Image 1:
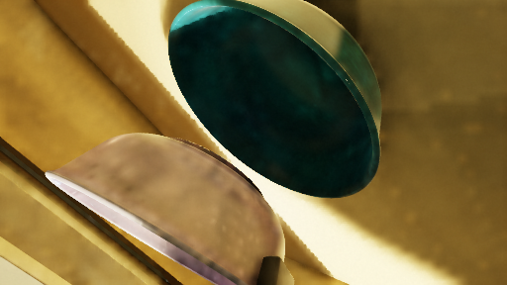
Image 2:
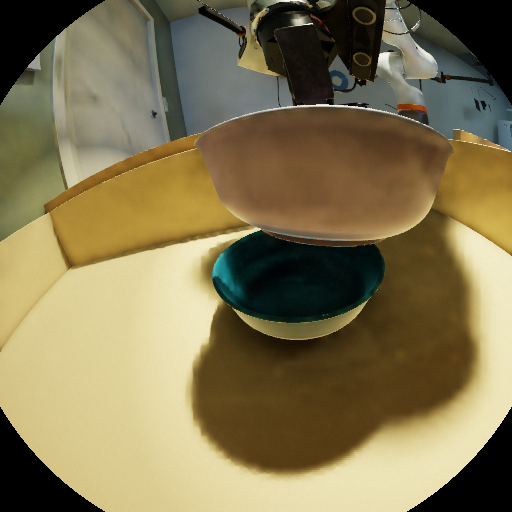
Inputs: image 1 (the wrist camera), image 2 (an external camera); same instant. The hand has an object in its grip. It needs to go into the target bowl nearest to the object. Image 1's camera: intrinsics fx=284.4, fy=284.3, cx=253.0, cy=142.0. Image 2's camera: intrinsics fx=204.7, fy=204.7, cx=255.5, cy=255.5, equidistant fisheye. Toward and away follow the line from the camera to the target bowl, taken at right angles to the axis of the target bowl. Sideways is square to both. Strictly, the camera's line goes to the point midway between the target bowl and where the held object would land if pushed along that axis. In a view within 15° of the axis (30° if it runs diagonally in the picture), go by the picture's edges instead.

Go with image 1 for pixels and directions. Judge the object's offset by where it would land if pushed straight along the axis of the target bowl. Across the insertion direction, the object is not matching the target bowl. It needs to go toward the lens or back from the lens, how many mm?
Toward the lens, 27.3 mm.
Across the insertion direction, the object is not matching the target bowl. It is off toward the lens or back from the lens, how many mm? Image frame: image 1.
Back from the lens, 27.3 mm.
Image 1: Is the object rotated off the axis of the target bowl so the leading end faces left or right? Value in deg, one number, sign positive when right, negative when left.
-8
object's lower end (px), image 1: x=210, y=177
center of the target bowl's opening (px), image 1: x=258, y=119
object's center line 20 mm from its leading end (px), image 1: x=189, y=210
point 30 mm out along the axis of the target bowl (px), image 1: x=220, y=163
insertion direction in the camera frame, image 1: [0.57, -0.69, 0.45]
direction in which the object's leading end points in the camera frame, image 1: [0.45, -0.76, 0.47]
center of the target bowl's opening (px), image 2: x=297, y=255
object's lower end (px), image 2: x=324, y=223
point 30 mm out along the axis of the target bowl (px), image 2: x=293, y=213
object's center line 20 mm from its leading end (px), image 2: x=325, y=184
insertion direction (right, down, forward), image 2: [0.17, 0.86, 0.48]
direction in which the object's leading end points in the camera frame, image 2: [0.06, 0.92, 0.40]
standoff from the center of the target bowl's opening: 3.06 cm
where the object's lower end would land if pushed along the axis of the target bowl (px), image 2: x=324, y=273
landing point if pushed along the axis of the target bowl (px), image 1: x=243, y=138
